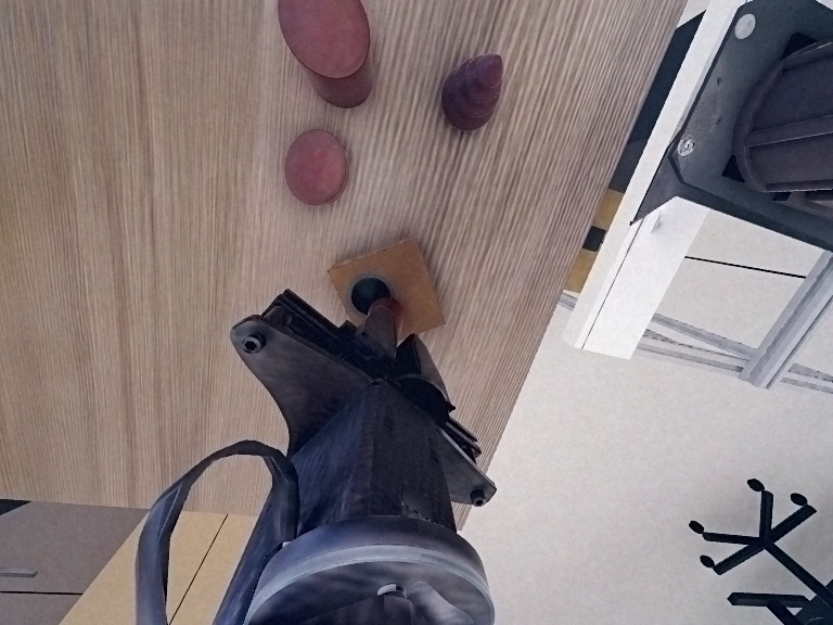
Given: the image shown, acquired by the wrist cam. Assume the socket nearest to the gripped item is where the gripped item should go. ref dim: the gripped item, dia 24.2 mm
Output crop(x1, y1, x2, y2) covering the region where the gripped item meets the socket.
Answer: crop(310, 260, 450, 400)
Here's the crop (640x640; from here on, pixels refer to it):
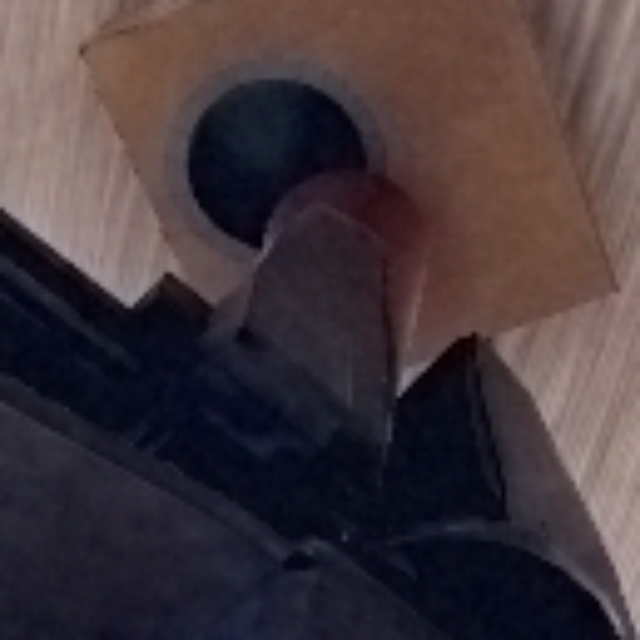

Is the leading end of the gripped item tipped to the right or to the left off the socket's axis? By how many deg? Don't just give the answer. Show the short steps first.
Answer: Leading end at (347, 247)
50 mm back along its center line: (355, 391)
If it were straight, that would be at (349, 396)
The difference has a component of 5.6 px to the right
At about 9.06 px/mm, that's 5.6 / 9.06 = 0.6 mm
Its rear end leans asin(0.6 / 50) = 1° that way, so its leading end points to the left
Answer: 1° left

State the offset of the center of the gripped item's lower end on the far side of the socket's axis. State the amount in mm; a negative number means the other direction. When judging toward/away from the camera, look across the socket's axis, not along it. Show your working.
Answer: Leading end at (347, 247), socket at (276, 166)
Gap along the axis ≈ 0.4 mm
Pushed straight in, it lands at (347, 246)
Its miss has a component of 75.0 px further from the camera
Scale that way ≈ 6.55 px/mm
Offset = 75.0 / 6.55 = 11.5 mm
Answer: +11.5

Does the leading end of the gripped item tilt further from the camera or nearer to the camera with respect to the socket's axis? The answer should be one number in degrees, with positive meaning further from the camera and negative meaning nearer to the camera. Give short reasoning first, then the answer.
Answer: If it were straight, the gripped item would be seen about 19° from end-on
It's seen about 19° from end-on
Its rear end leans 19 - 19 = 0°
Answer: 0

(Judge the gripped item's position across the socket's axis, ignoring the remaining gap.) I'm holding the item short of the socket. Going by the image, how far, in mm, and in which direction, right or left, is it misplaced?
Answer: 11.0 mm, right

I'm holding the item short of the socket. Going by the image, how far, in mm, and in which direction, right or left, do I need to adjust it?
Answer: 11.0 mm, left
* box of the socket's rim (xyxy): [186, 79, 365, 249]
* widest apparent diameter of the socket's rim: 180 px
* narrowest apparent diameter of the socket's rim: 169 px
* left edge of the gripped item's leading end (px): (264, 242)
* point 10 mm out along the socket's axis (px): (273, 186)
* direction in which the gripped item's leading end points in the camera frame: [-0.12, -0.31, 0.94]
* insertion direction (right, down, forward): [-0.10, -0.32, 0.94]
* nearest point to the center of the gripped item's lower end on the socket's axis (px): (276, 167)
